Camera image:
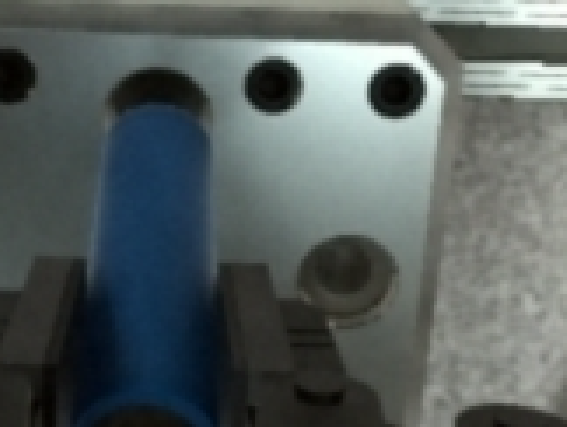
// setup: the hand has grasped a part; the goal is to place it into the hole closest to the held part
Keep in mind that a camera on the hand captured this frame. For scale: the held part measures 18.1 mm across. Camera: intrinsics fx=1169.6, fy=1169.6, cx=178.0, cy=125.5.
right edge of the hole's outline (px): (211, 121)
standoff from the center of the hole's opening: 8.5 mm

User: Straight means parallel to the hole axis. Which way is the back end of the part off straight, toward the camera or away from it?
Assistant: Away from the camera, by 14.7°.
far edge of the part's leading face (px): (157, 192)
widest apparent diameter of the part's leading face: 109 px
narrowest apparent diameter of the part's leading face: 90 px
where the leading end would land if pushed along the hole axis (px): (158, 131)
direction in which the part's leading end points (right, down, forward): [0.01, -0.55, 0.84]
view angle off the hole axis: 18.2°

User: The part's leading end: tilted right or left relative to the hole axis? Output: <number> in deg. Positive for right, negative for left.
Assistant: +0.9

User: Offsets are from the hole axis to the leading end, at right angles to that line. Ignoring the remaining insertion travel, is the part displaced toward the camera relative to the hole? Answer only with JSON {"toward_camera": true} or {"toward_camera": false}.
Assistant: {"toward_camera": false}
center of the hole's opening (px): (157, 120)
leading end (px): (157, 148)
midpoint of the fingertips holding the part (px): (148, 347)
